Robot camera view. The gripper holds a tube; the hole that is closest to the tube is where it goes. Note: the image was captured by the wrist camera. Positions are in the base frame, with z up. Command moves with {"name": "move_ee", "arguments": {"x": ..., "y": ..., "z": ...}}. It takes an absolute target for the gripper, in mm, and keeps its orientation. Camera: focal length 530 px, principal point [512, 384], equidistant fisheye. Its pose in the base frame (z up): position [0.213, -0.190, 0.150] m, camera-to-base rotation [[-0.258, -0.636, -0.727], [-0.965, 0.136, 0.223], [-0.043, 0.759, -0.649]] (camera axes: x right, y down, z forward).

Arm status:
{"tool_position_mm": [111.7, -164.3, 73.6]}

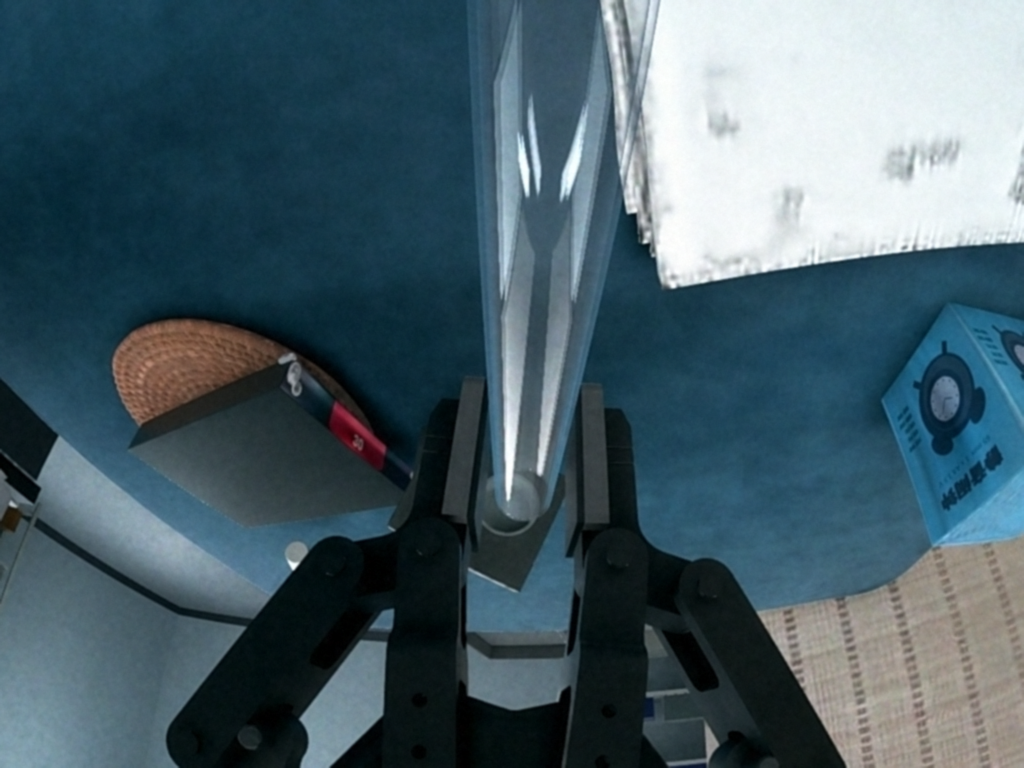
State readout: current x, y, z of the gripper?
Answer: [111.7, -164.3, 73.6]
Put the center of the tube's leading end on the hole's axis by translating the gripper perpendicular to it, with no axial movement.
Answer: {"name": "move_ee", "arguments": {"x": 112.7, "y": -159.2, "z": 75.9}}
